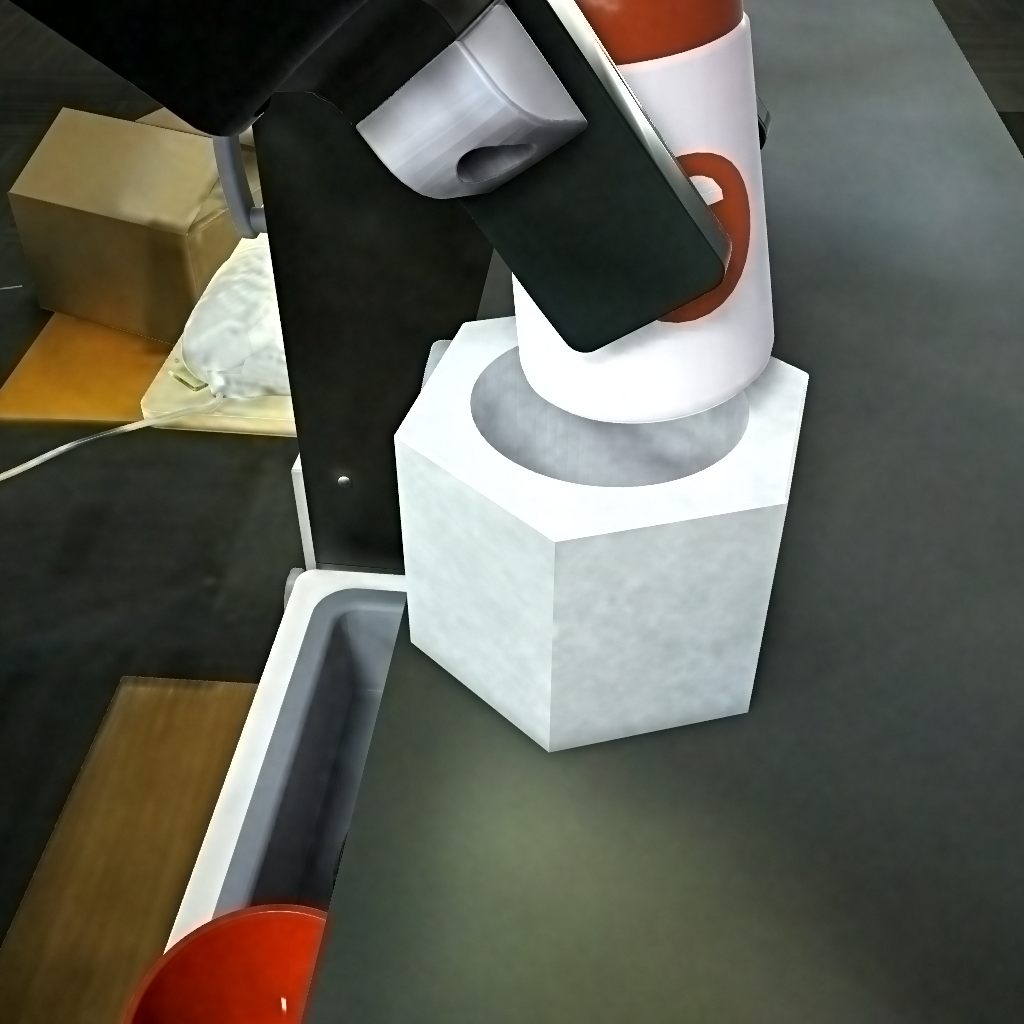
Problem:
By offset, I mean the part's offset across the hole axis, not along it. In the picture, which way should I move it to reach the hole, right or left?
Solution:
left
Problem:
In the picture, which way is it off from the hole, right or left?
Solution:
right
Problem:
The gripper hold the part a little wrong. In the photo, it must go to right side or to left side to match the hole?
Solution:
Left side
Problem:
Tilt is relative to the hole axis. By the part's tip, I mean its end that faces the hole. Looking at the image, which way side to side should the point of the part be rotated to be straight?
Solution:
Left
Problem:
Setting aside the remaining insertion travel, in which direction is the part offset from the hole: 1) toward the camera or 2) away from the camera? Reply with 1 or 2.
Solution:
2
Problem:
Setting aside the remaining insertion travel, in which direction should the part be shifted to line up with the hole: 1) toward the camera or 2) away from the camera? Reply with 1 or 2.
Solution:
1
